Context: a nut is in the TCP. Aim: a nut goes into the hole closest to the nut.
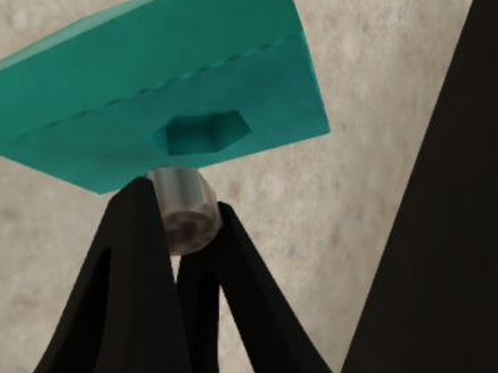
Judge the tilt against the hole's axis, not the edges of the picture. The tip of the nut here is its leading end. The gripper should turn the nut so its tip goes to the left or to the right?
So the tip goes to the right.
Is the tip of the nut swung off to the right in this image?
No.
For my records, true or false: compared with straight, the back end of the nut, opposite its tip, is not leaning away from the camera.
True
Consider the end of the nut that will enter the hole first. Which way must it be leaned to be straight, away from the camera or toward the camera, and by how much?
Toward the camera, 20°
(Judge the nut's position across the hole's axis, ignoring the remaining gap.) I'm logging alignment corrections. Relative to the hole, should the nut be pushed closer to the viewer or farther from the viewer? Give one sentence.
It should be pushed closer to the viewer.
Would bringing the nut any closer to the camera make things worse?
No
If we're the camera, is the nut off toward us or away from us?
away from us
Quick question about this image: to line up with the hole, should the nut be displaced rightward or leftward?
It should be displaced rightward.
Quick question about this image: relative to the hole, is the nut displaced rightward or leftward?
It's displaced leftward.
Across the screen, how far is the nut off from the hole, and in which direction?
9.6 mm to the left
